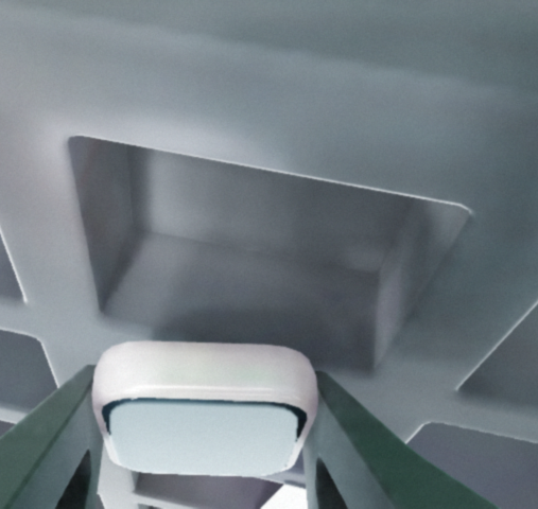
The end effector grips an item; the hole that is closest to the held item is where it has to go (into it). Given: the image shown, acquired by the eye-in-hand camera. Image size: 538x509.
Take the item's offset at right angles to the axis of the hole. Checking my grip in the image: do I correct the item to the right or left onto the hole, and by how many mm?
Right, 3.3 mm

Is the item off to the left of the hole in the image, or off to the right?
It's off to the left.

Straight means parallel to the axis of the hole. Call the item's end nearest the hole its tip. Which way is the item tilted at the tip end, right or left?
Left

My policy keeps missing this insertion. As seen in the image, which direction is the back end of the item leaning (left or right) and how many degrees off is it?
Right, 10.4 degrees

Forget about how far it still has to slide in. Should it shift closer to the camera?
Yes

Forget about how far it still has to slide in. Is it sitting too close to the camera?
No
